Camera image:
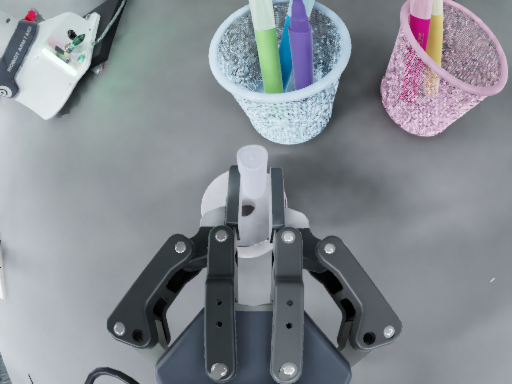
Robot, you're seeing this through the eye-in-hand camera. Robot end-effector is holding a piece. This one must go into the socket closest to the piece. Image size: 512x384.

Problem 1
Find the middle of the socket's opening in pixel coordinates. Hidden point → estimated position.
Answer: (243, 204)
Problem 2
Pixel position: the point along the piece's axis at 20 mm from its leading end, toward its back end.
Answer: (252, 170)
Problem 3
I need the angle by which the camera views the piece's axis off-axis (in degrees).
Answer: 27
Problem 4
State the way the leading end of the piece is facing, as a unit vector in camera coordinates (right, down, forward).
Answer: [0.01, 0.43, 0.90]
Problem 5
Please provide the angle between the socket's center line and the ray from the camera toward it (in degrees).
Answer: 24
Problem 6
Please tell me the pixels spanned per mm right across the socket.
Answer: 1.4
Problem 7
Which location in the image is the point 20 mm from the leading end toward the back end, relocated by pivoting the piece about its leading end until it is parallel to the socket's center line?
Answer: (251, 170)
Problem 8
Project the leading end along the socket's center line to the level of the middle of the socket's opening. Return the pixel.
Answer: (254, 201)
